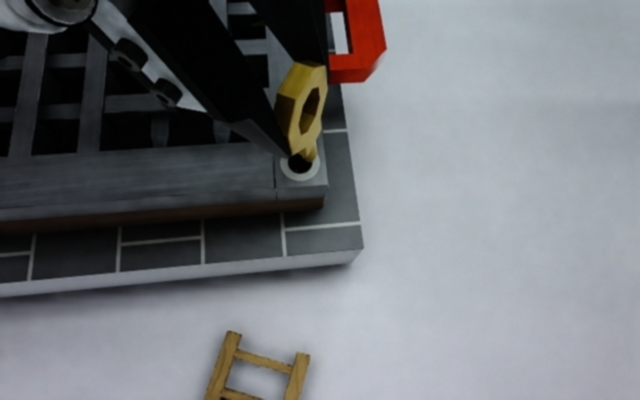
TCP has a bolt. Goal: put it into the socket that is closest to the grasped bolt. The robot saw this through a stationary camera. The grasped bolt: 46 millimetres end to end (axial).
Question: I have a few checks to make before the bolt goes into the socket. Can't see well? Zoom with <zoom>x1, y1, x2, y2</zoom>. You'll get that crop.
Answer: <zoom>270, 90, 370, 190</zoom>
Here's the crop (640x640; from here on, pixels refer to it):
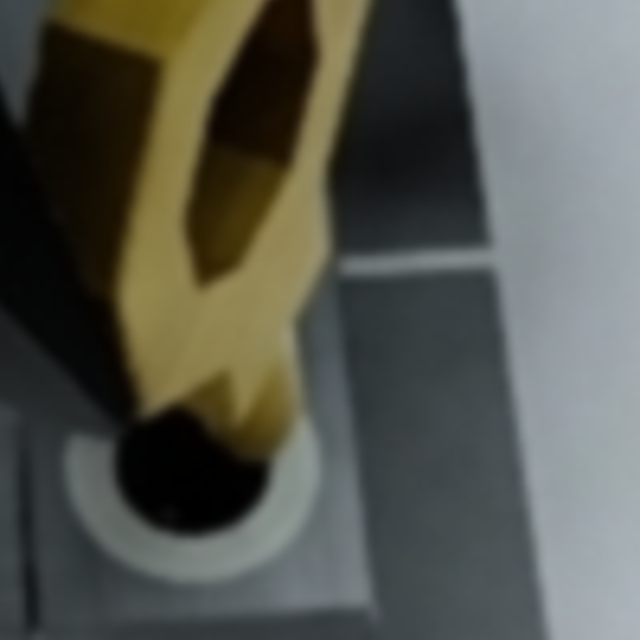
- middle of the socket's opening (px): [192, 463]
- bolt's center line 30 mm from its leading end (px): [201, 146]
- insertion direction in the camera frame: [-0.06, 0.32, 0.95]
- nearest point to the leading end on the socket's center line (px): [192, 452]
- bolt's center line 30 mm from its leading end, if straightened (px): [277, 171]
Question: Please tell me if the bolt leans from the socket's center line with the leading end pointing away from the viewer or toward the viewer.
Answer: toward
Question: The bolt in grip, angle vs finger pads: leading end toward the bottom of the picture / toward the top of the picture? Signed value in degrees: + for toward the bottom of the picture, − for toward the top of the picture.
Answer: 0
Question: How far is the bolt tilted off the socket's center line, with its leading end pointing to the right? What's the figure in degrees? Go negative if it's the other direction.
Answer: 7
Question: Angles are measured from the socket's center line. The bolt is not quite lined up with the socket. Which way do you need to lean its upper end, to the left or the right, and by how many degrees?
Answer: To the right, 7°
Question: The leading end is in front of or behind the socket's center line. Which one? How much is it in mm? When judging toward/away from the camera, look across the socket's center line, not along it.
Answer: behind, 1.3 mm
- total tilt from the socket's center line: 7 degrees
